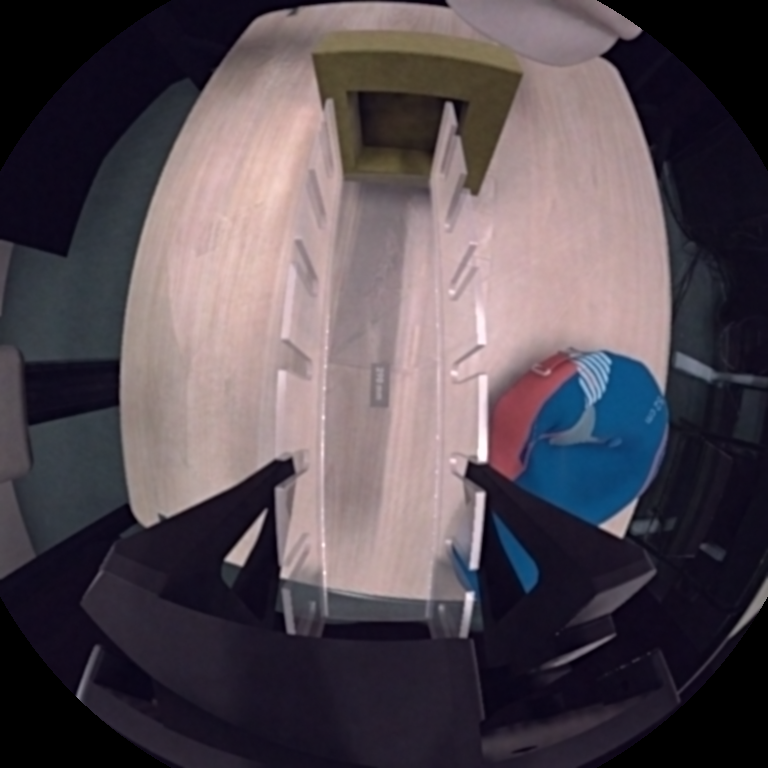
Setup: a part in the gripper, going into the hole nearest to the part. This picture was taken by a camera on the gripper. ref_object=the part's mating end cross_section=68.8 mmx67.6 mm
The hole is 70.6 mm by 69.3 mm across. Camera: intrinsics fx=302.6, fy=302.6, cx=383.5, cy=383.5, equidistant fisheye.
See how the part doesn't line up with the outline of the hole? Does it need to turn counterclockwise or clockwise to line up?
counterclockwise

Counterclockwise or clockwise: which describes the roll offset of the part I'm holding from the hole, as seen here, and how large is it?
Clockwise, 2°.

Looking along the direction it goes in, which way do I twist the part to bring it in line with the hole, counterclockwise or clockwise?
Twist it 2° counterclockwise.

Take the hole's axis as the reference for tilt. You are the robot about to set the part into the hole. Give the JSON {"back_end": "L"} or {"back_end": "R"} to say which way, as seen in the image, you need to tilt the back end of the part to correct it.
{"back_end": "L"}

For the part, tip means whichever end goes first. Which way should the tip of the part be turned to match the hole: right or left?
Right

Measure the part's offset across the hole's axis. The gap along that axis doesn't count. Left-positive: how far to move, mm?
-10.1 mm
